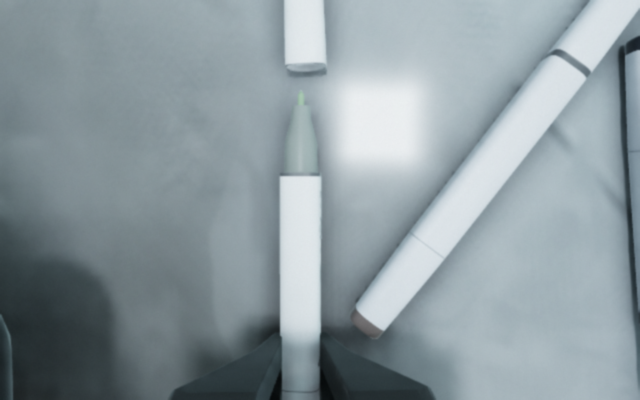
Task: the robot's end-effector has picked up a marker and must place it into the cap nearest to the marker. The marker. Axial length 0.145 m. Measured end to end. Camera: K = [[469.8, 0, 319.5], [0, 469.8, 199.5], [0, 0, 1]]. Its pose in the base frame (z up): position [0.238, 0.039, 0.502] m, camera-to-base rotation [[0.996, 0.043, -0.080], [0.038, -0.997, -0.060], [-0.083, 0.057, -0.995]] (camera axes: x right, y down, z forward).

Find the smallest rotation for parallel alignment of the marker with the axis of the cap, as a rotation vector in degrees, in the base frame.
[1, 0, 2]
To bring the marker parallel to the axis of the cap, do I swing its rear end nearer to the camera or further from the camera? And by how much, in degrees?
0.4 degrees further
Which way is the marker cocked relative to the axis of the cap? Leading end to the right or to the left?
Right
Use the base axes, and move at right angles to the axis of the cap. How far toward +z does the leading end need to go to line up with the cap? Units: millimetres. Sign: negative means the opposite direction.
-1
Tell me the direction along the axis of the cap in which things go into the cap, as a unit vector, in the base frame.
[-0.07, 1.00, 0.00]
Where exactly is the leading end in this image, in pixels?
(301, 89)
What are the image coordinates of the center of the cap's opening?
(306, 67)
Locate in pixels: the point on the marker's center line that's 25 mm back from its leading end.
(300, 159)
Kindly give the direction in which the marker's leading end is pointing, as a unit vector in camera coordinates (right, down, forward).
[0.00, -1.00, -0.05]
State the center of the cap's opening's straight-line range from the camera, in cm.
17.4 cm
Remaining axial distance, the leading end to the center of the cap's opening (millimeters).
8 mm
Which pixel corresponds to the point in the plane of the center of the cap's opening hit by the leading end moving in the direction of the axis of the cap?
(300, 67)
